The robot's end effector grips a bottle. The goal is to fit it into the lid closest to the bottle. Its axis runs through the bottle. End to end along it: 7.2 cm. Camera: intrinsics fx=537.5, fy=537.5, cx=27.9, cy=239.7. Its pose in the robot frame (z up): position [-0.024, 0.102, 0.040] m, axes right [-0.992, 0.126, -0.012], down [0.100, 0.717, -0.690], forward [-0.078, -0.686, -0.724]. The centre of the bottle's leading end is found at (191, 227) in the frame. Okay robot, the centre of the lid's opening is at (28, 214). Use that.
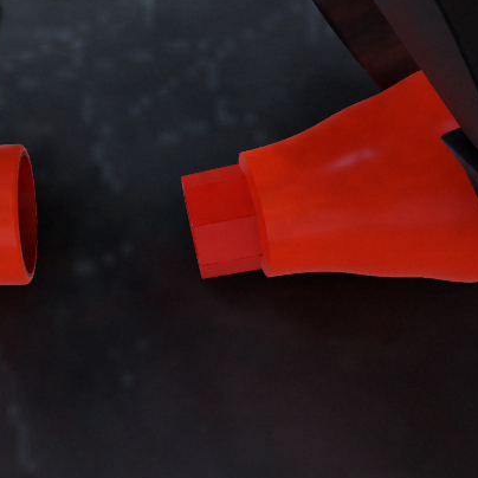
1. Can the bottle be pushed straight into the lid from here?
No. Tilt the bottle's back end 10° toward the bottom of the picture and 7° away from the viewer, pivoting on its leading end. Move the bottle 3.0 mm toward the top of the picture and 7.4 mm toward the viewer. Then slide it straight in.

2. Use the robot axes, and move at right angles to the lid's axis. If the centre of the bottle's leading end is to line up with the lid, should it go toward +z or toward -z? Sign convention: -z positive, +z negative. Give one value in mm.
-7.3

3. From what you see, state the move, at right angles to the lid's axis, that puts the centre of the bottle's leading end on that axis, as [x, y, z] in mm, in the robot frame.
[1.5, 3.0, 7.3]

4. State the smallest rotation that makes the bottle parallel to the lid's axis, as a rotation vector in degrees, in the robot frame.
[-3, -12, -2]

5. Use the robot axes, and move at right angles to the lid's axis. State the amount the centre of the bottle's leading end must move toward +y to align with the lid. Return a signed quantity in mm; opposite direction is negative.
3.0
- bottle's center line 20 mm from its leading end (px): (334, 198)
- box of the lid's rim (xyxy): [17, 154, 36, 273]
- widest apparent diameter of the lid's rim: 119 px
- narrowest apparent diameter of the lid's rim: 18 px
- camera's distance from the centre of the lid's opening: 7.8 cm
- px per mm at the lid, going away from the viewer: 1.0
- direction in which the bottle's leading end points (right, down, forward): [-0.94, 0.20, 0.27]
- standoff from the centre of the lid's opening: 23.9 mm
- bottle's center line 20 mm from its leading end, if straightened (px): (331, 221)
